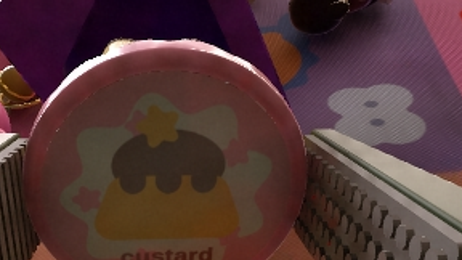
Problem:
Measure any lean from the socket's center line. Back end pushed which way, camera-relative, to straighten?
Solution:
Away from the camera.
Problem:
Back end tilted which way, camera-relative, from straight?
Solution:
Toward the camera.
